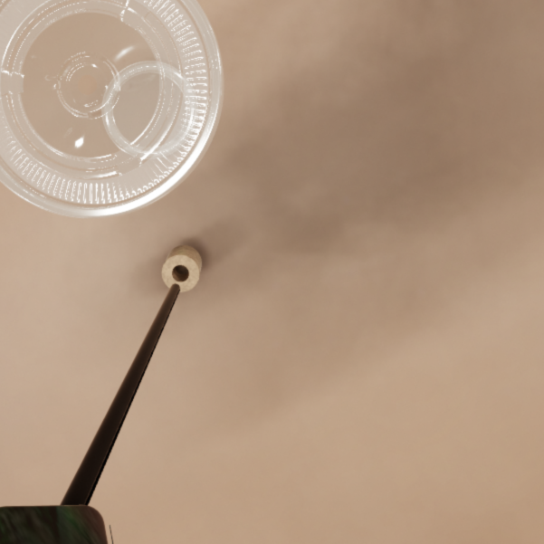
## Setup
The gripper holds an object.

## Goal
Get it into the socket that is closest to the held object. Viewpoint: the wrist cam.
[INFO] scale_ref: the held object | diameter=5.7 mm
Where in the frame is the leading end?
[175, 288]

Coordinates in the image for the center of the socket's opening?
[180, 273]

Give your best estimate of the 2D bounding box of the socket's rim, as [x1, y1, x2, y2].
[171, 265, 189, 281]

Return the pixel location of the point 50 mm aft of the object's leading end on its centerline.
[160, 319]

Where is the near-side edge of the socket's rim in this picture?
[183, 265]

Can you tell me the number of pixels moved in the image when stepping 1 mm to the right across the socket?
1.6

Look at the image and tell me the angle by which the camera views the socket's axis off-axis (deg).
17°

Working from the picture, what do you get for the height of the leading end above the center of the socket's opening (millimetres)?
25 mm

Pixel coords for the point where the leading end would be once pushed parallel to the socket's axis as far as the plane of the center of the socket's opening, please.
[179, 276]

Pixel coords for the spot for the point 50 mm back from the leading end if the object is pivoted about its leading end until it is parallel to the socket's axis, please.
[163, 322]

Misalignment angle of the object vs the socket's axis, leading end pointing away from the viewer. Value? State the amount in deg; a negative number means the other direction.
+1

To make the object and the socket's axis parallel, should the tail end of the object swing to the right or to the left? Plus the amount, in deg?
Right, 2°

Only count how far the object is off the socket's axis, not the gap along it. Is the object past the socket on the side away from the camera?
Yes
